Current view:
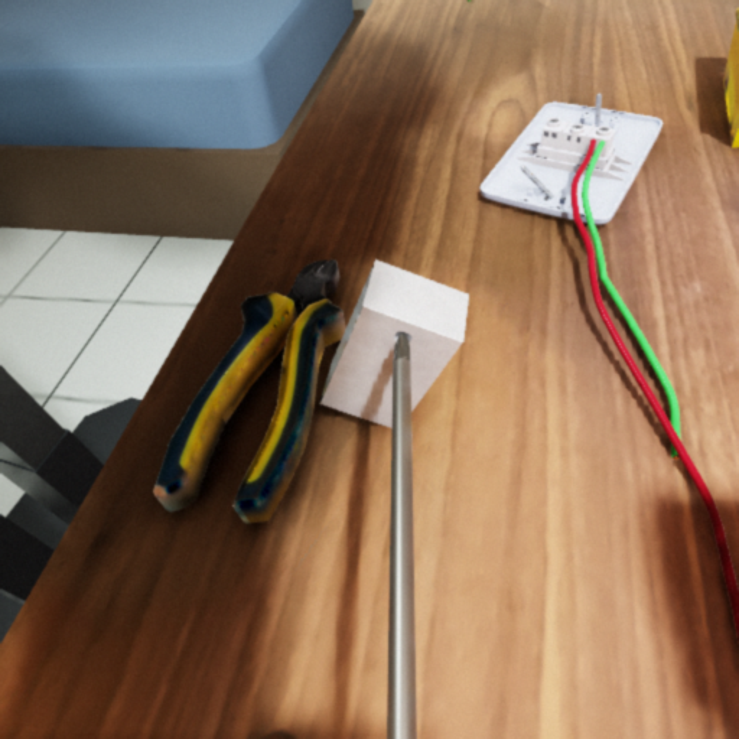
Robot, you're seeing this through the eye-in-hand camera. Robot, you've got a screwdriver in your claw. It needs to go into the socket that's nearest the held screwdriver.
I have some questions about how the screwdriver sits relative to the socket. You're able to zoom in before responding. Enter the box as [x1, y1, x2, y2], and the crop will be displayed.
[320, 260, 470, 410]
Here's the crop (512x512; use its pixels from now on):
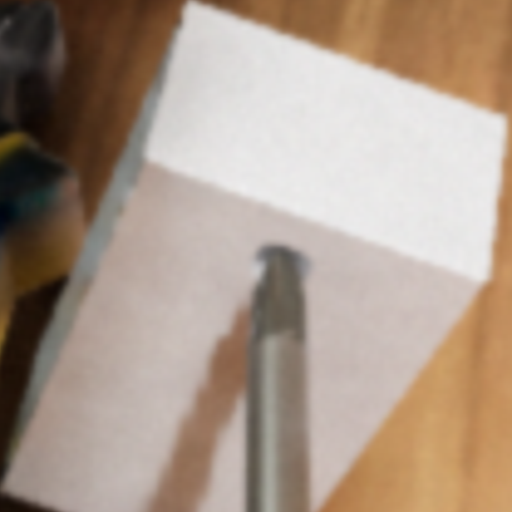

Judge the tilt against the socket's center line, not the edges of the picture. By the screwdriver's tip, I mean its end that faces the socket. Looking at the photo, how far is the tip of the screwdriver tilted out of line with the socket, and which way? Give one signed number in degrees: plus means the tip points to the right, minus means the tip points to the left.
-8°

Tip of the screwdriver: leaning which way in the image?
Left

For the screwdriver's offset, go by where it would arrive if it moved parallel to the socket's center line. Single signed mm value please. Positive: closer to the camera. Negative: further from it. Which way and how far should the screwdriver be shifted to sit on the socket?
-5.2

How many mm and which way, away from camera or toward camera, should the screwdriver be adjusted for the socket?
5.2 mm away from the camera.

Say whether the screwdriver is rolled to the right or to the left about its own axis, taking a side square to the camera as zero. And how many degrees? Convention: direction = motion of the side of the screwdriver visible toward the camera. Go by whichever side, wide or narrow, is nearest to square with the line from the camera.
Hard to tell from this view: probably between 5 degrees left and 30 degrees right. I'd look again from closer, or from another side.

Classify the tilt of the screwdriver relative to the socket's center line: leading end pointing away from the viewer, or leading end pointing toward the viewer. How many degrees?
Away, 8 degrees

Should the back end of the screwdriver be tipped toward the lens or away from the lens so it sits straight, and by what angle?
Away from the lens, 8°
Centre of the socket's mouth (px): (281, 266)
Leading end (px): (278, 254)
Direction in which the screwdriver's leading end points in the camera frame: [0.04, -0.71, 0.71]
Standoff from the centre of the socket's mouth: 3.1 mm
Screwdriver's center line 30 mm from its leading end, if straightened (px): (228, 493)
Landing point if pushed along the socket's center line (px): (282, 232)
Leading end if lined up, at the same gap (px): (276, 288)
